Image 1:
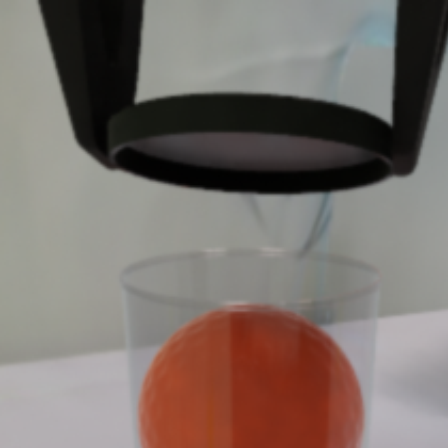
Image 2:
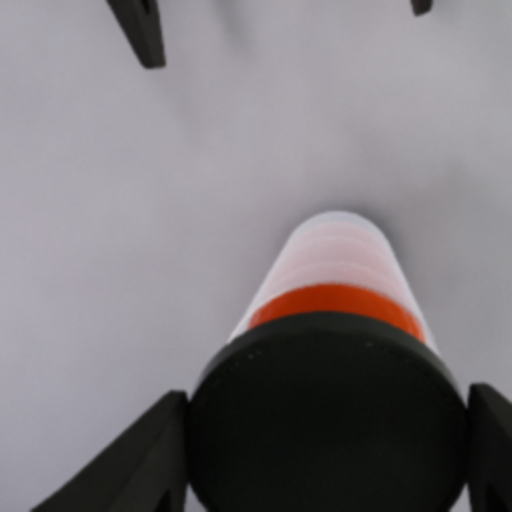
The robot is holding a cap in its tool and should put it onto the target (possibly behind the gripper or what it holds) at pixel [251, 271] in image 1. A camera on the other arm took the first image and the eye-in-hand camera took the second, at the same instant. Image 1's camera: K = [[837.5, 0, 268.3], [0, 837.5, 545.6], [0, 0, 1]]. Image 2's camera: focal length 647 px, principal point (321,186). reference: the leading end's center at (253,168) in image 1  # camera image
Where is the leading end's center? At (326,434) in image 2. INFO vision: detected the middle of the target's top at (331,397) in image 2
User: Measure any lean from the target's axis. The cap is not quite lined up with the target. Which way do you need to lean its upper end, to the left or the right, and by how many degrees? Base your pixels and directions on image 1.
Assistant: To the left, 2.0°
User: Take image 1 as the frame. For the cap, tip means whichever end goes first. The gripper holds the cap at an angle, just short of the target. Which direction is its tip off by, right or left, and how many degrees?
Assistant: Left, 2.0 degrees
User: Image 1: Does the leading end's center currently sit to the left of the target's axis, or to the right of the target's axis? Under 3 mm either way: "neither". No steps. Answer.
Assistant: neither
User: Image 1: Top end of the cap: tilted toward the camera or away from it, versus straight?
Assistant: Away
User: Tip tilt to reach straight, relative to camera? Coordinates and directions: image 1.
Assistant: 16.1° away from the camera.
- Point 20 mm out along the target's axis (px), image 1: (250,145)
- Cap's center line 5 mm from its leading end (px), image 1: (254,135)
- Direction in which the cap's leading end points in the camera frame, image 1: [-0.04, 0.97, 0.23]
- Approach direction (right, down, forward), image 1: [-0.01, 0.87, 0.49]
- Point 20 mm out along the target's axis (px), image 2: (328,445)
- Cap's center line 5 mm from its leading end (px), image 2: (326,456)
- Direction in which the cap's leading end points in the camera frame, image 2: [0.02, -0.34, 0.94]
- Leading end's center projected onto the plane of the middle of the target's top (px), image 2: (328,396)
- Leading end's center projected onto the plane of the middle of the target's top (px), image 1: (253,272)
